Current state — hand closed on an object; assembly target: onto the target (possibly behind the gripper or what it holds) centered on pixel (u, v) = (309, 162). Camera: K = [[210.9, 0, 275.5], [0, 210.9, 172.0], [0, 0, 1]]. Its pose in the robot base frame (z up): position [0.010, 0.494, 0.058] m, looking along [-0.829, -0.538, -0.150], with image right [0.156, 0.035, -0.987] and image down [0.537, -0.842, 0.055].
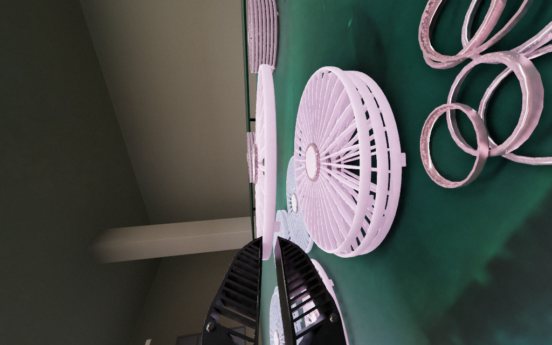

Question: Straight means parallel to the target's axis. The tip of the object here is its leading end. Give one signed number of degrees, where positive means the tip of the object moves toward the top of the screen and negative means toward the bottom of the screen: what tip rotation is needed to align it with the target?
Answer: 3

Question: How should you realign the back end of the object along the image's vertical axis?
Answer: Tilt it down

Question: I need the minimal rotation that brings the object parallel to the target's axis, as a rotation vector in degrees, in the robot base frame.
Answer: [2, 3, 0]

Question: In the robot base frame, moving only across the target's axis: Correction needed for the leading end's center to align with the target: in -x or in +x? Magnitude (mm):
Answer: 0.2 mm +x

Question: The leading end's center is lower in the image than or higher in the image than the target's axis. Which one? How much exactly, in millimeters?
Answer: 0.4 mm higher

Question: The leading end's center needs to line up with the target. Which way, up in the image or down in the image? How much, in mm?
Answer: 0.4 mm down

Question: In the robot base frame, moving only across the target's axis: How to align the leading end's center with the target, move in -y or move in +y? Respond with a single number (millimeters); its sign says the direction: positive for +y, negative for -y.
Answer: -0.4

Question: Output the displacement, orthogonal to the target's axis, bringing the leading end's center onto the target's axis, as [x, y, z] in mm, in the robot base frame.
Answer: [0.2, -0.4, 0.0]

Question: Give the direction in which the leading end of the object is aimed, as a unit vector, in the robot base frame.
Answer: [0.05, -0.03, -1.00]

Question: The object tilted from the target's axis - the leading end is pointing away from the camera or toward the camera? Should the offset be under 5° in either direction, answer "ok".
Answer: ok

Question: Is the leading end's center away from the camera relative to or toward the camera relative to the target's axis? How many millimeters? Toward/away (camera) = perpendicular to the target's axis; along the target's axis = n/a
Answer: Hard to tell from this view: probably between 5.0 mm toward and 7.0 mm away. I'd look again from closer, or from another side.
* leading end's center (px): (268, 163)
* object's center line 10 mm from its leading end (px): (256, 163)
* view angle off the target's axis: 72°
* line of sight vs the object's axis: 85°
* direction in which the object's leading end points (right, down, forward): [0.99, 0.00, 0.13]
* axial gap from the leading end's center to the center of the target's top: 34.0 mm
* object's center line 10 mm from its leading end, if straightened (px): (256, 164)
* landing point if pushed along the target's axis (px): (309, 161)
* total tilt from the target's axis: 3°
